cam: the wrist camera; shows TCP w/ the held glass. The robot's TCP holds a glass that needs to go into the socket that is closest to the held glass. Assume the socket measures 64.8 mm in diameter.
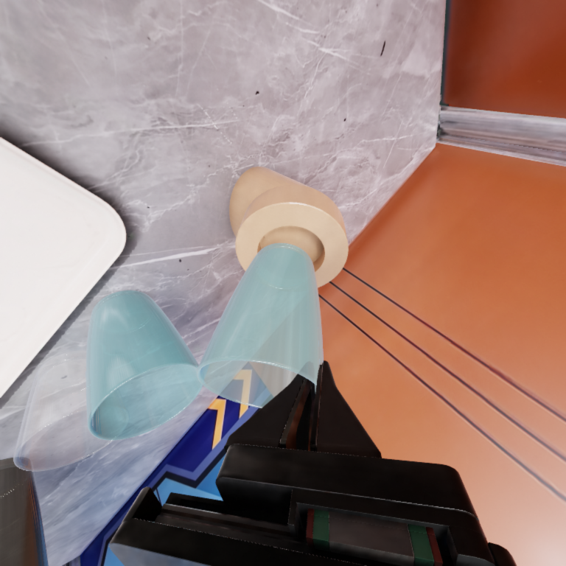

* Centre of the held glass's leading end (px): [283, 266]
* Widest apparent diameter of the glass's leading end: 59 px
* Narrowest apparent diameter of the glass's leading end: 43 px
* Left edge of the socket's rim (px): [257, 251]
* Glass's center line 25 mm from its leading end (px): [280, 285]
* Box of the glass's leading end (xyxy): [255, 242, 313, 286]
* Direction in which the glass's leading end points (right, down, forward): [0.14, -0.72, 0.68]
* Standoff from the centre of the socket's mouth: 9.4 mm
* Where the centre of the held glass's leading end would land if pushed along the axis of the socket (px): [284, 259]
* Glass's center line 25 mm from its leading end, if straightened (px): [281, 285]

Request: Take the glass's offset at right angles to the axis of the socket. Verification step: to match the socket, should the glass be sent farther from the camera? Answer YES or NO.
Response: NO

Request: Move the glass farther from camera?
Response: No

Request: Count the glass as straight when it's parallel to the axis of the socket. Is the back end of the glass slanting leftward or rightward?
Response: It slants leftward.

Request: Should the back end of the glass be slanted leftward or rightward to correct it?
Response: It should be slanted rightward.
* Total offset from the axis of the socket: 8.7 mm
